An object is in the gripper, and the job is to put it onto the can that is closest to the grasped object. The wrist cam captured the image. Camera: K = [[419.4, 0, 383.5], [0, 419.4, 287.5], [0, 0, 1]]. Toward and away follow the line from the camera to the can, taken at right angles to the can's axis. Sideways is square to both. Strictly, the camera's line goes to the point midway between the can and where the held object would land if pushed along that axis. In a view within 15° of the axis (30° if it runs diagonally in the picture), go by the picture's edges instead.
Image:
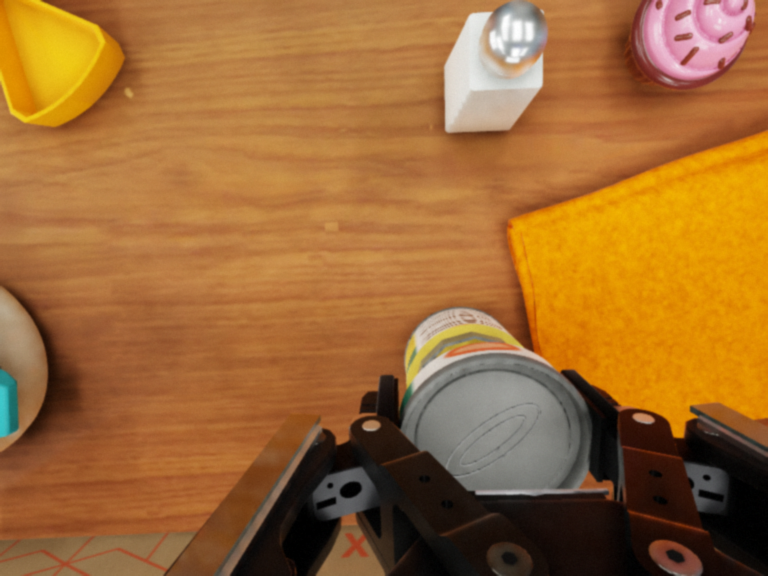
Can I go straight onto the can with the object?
No. Swing the object's tail end 4° toward the viewer, pivoting on its leading end. Move the object 1.0 mm to the right and 8.2 mm away from the viewer. Then guide it straight on.
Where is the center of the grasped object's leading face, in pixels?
[486, 425]
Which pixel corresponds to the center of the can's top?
[474, 394]
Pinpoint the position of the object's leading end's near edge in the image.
[451, 349]
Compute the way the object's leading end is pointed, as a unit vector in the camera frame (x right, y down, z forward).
[0.03, -0.22, 0.97]
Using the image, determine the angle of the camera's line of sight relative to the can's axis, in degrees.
24°
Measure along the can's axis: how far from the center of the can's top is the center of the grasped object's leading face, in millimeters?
44.7 mm
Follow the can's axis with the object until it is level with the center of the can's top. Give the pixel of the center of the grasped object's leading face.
[466, 380]
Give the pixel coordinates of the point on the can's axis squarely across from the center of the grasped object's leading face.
[497, 443]
